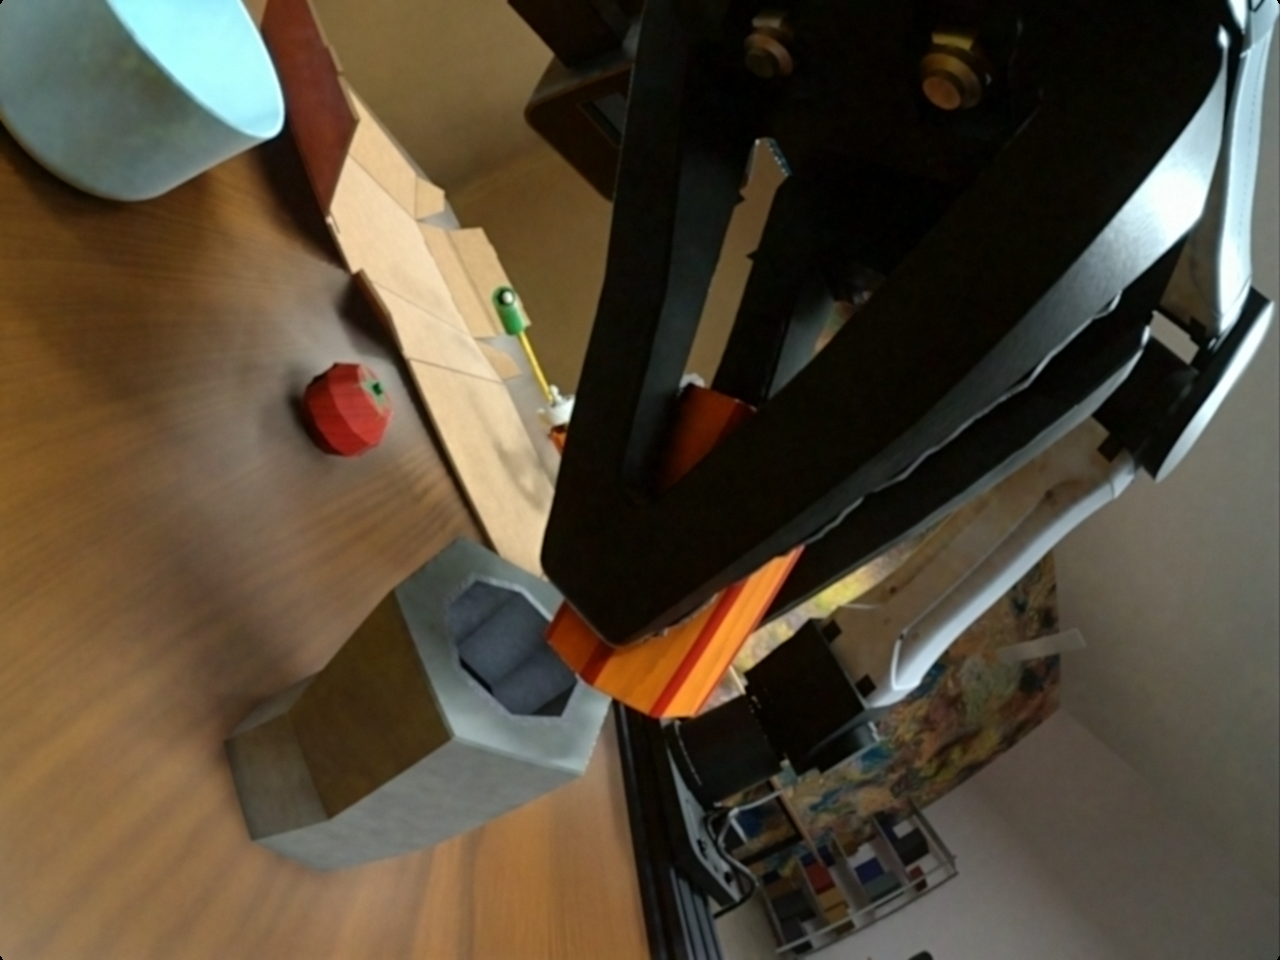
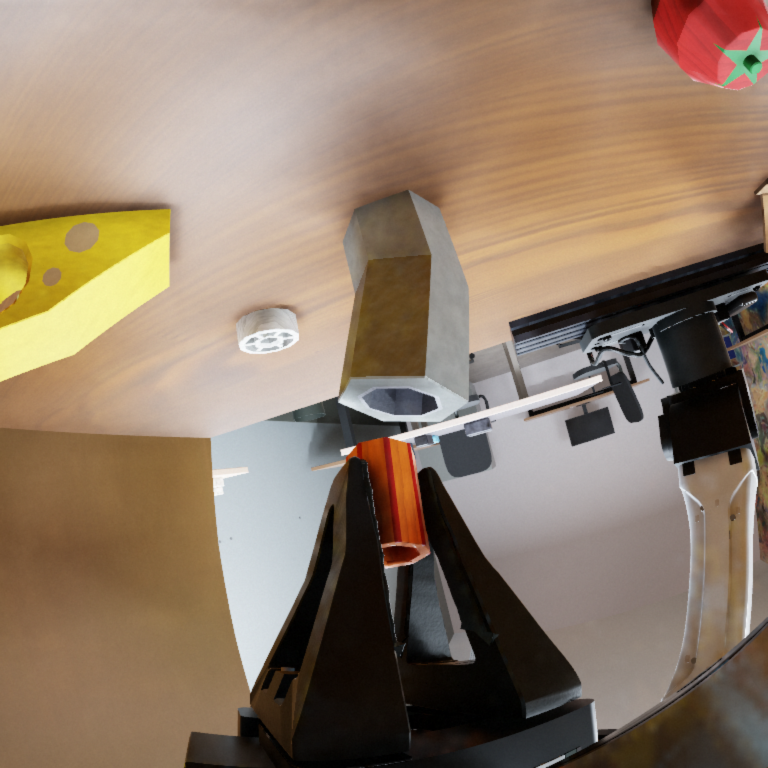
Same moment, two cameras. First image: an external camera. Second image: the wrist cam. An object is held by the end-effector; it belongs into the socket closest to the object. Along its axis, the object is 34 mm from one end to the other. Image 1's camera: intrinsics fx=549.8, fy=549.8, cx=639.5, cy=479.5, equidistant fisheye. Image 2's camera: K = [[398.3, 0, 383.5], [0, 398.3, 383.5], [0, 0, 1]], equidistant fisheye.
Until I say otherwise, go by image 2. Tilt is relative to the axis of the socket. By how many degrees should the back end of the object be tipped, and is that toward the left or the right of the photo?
10°, toward the left.
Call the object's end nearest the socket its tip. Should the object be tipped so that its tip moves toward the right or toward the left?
Its tip should move toward the right.
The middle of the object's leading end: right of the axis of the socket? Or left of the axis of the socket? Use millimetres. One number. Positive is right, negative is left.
-4.5
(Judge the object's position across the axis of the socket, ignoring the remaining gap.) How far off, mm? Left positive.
4.5 mm
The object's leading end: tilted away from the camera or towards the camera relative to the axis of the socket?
Away
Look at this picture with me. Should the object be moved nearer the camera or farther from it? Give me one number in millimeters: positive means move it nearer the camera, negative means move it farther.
+10.5 mm
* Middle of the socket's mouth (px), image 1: x=516, y=647
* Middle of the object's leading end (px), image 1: x=622, y=665
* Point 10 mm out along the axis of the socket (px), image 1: x=560, y=612
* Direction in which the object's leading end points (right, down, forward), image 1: [-0.49, 0.87, 0.05]
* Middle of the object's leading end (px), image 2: x=380, y=457
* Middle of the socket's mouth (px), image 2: x=400, y=402
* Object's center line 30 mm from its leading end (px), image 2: x=389, y=543
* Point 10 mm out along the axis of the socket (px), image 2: x=397, y=433
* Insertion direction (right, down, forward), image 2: [0.10, -0.91, 0.40]
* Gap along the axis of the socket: 15.4 mm
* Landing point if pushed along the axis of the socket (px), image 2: x=385, y=412
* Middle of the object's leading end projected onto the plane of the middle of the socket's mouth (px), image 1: x=545, y=717
